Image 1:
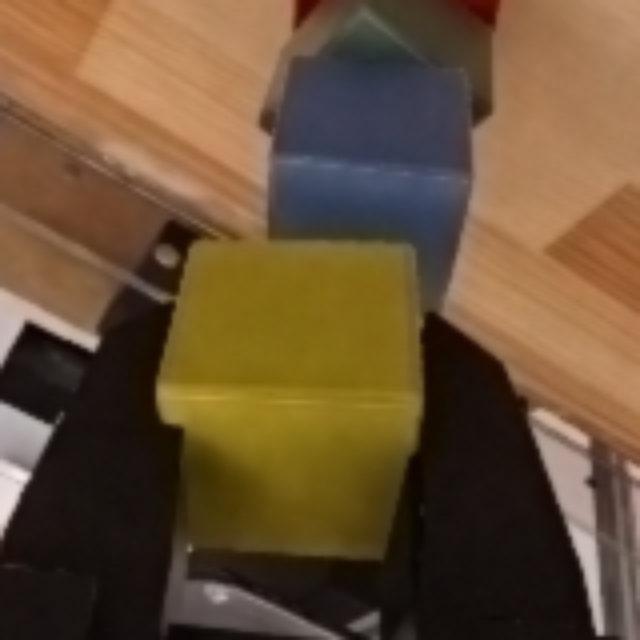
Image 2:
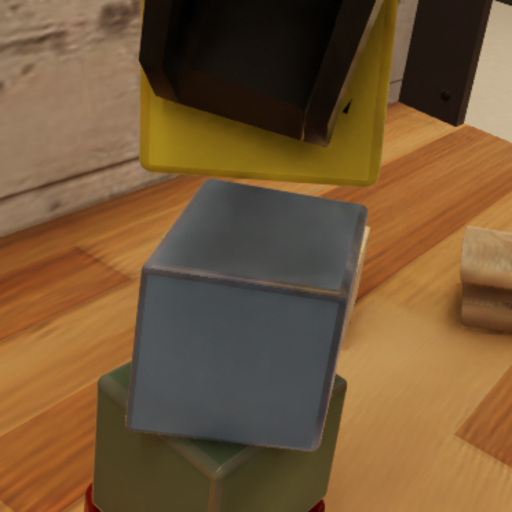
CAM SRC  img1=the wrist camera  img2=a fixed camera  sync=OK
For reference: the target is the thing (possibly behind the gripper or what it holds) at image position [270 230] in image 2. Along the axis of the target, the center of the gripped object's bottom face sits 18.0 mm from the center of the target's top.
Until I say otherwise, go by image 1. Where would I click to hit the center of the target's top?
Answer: [359, 244]
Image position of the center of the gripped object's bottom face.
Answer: [303, 322]
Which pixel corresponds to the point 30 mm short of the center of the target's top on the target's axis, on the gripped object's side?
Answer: [335, 393]
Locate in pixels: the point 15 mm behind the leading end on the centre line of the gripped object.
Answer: [294, 398]
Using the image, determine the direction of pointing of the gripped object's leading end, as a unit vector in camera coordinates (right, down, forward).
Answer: [0.14, -0.67, 0.73]
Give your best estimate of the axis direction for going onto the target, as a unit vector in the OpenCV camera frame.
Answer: [0.21, -0.72, 0.66]
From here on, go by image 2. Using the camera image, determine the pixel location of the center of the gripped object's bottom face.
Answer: [276, 145]
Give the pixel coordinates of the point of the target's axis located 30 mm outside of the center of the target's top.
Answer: [295, 56]
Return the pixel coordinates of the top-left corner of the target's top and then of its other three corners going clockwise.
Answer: [204, 174], [370, 203], [349, 297], [138, 265]
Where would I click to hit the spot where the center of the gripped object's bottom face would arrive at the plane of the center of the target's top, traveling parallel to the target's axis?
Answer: [261, 250]
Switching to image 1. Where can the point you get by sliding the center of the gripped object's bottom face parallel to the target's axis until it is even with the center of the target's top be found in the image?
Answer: [320, 240]
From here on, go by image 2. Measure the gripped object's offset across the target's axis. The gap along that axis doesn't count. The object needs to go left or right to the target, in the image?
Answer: Right
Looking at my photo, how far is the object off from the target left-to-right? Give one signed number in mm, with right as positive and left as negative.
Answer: -0.8 mm
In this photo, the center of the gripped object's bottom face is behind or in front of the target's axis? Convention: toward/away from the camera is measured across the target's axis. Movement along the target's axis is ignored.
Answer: in front
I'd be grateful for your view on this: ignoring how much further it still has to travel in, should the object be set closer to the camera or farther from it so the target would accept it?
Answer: farther
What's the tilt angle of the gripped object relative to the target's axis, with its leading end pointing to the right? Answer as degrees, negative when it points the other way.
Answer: 4
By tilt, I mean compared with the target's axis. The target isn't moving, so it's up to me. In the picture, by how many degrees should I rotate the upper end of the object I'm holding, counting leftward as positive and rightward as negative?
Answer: -4°
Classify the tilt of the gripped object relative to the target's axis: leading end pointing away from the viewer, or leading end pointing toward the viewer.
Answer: toward
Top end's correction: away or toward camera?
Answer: toward
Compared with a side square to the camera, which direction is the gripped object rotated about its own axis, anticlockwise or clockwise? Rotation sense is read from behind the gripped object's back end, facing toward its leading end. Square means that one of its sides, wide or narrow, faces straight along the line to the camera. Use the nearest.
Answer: clockwise
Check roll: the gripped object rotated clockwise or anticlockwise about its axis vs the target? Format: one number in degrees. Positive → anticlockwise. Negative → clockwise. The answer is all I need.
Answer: 4
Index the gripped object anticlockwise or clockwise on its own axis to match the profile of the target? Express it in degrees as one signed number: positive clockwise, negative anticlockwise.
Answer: 4
